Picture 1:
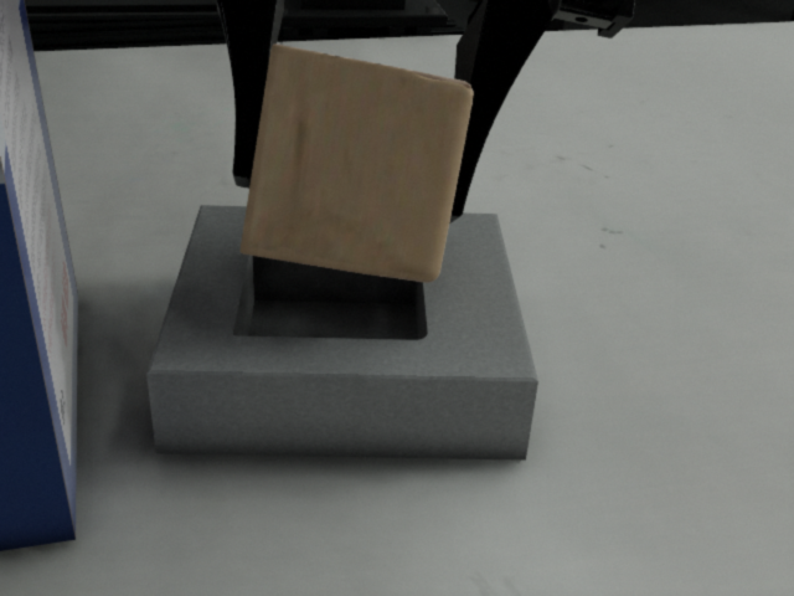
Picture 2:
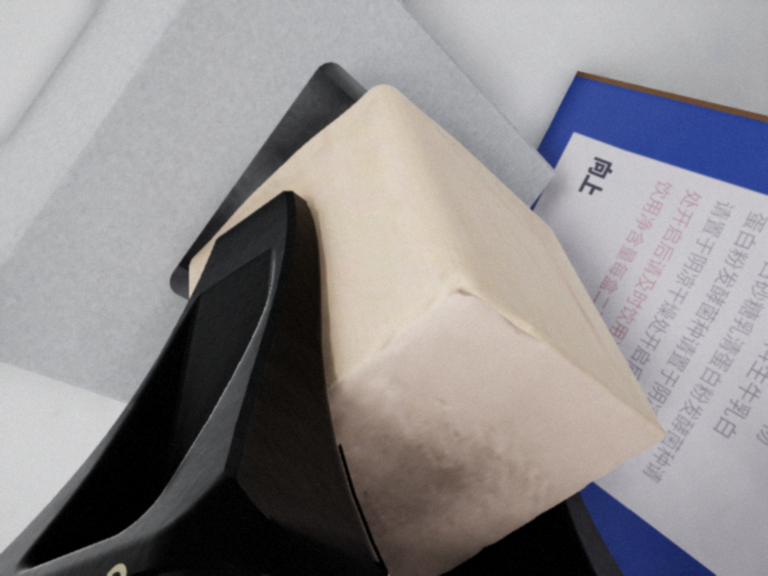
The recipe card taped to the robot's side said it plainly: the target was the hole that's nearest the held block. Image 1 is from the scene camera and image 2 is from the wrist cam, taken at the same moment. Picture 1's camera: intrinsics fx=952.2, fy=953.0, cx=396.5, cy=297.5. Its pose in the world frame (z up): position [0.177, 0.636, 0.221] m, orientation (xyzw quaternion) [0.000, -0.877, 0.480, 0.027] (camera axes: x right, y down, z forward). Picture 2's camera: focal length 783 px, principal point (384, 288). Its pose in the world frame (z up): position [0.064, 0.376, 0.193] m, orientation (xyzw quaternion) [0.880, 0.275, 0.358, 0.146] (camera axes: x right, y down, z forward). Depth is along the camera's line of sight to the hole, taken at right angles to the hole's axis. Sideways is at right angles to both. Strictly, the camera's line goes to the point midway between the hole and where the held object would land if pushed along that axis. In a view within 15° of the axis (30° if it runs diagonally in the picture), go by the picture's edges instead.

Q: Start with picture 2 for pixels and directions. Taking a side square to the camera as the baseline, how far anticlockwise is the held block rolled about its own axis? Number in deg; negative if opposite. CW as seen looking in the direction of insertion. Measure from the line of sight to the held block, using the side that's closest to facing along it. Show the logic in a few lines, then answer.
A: Across its leading end, its midline runs from (284, 319) to (475, 156)
Square to the camera, that would run from (246, 280) to (501, 205)
So it's rolled about 30° anticlockwise
Answer: 30
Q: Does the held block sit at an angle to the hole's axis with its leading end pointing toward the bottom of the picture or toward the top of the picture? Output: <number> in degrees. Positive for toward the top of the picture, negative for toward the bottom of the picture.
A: 23
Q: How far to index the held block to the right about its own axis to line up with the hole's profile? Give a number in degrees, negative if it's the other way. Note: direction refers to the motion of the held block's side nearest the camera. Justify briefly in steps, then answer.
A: Across its leading end, its midline runs from (284, 319) to (475, 156)
Matched to the hole, that would run from (282, 318) to (477, 158)
So it's rolled about 1° to the left
Answer: 1
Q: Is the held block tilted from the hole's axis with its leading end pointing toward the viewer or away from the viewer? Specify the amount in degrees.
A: 8° away
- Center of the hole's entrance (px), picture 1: (333, 286)
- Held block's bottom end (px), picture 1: (337, 256)
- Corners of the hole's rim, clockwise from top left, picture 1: (252, 240), (419, 245), (428, 340), (232, 335)
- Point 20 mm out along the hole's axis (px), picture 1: (334, 233)
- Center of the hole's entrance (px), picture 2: (335, 234)
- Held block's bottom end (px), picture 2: (374, 243)
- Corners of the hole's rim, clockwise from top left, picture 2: (327, 54), (476, 191), (342, 373), (162, 287)
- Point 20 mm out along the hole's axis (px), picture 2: (382, 271)
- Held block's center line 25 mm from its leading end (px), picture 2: (397, 322)
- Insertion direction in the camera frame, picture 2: [-0.55, -0.45, 0.70]
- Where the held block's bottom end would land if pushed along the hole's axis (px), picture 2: (342, 218)
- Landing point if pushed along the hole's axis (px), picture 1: (337, 292)
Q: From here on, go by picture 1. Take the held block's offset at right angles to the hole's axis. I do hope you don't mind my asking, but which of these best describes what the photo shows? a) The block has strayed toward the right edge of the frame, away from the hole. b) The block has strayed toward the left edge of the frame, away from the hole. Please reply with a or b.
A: a
